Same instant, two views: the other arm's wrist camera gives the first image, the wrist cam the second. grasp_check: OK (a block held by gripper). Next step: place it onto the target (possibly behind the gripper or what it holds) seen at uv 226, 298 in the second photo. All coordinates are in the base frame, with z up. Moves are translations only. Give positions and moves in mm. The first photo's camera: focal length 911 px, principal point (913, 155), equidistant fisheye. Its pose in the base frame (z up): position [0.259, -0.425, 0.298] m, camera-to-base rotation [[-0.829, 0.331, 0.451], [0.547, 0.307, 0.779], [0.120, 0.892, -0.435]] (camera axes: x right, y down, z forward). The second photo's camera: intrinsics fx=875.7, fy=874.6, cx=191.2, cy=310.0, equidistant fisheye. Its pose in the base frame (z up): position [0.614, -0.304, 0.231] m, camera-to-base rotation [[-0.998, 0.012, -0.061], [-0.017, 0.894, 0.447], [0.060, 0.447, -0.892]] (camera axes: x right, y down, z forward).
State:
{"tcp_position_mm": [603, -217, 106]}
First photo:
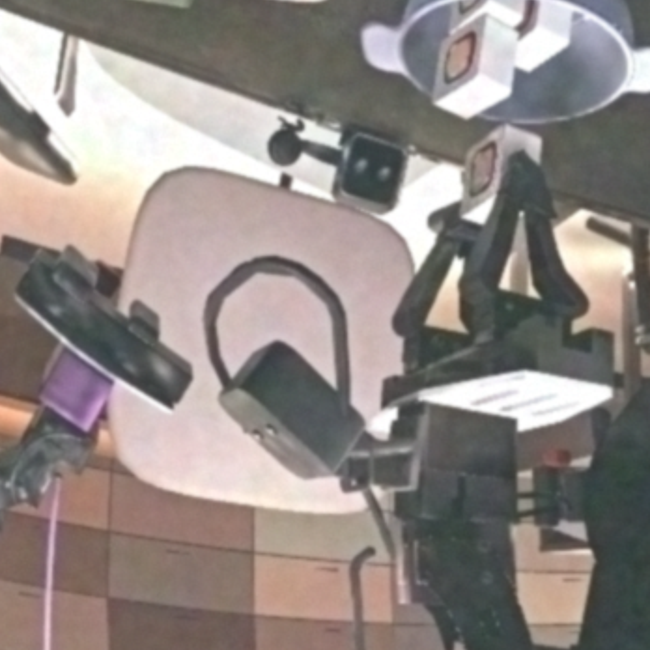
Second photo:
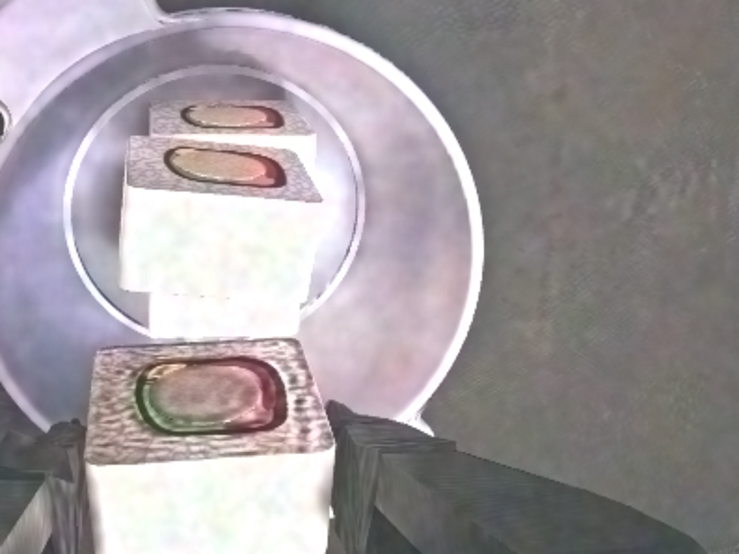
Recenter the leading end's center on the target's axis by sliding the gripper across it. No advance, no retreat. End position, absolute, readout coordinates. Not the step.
[593, -213, 106]
